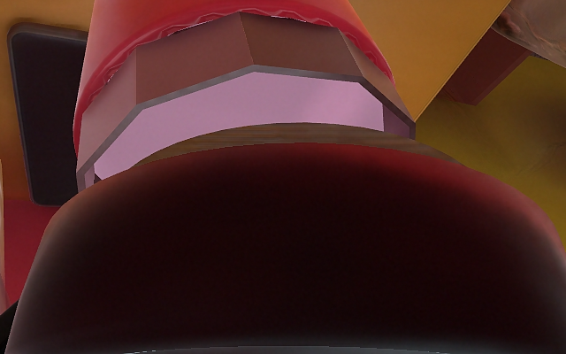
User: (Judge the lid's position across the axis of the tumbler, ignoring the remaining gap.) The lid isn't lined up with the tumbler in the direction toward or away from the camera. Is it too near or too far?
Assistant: Too near

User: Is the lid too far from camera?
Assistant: No

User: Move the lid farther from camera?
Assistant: Yes

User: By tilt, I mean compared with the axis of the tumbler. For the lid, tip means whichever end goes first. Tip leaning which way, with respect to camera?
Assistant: Toward the camera.

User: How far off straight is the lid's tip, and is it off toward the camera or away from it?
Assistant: 2°, toward the camera

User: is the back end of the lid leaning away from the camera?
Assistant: yes

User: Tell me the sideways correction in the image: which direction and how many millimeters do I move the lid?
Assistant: Left, 5.3 mm

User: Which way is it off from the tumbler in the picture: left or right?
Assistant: Right

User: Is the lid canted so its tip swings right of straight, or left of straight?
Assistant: Right

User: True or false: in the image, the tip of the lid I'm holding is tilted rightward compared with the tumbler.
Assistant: True

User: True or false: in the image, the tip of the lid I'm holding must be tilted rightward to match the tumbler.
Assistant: False
